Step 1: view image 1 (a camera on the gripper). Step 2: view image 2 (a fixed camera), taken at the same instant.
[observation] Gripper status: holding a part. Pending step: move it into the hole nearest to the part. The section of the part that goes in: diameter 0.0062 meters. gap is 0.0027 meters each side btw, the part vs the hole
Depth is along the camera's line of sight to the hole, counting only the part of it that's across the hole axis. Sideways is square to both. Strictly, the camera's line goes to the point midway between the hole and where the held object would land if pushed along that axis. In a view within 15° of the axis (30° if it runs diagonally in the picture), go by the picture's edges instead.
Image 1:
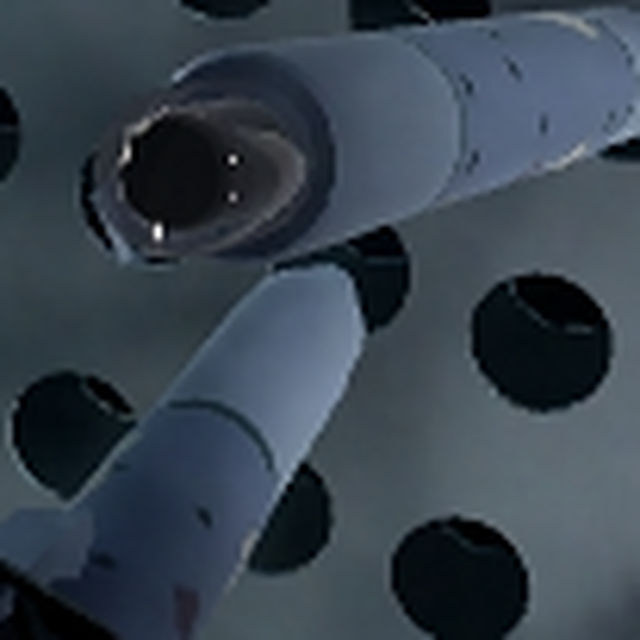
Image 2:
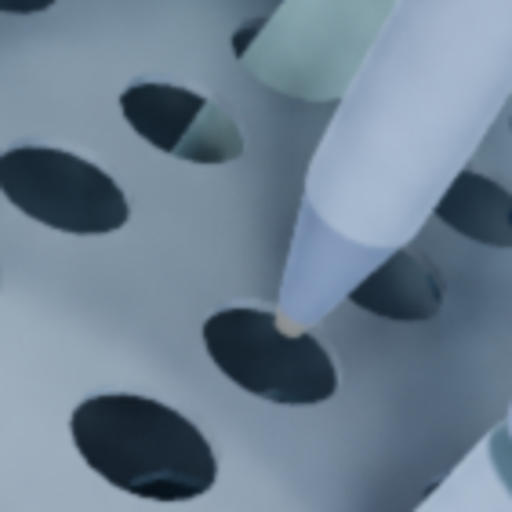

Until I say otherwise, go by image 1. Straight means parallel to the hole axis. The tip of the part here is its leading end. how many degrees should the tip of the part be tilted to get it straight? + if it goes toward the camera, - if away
+3°
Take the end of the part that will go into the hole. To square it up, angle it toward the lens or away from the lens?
Toward the lens
